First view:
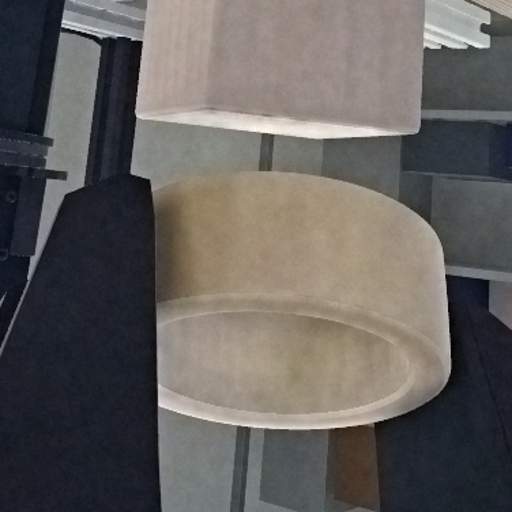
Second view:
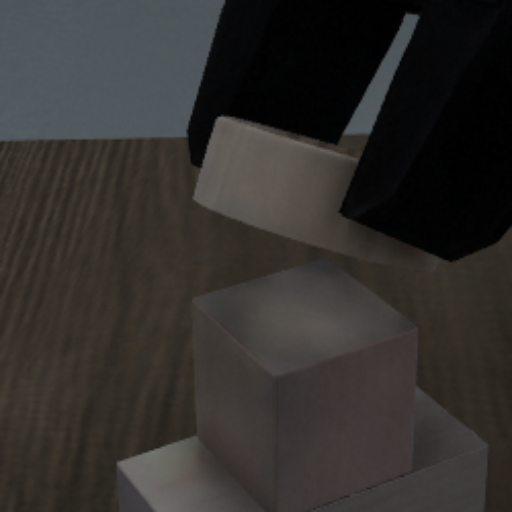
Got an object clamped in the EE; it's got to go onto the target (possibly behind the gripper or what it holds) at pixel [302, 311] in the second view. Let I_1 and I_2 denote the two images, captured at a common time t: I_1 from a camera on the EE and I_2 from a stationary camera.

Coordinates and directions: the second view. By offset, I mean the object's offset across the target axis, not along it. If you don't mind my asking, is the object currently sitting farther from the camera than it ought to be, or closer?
closer

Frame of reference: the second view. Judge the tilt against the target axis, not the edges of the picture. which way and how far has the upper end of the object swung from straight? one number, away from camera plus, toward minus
+23°

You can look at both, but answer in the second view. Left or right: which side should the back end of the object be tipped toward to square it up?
Left

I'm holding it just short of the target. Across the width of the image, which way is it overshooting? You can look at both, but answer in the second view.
To the right.

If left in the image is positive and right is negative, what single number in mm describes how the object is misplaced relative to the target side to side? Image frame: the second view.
-1.7 mm
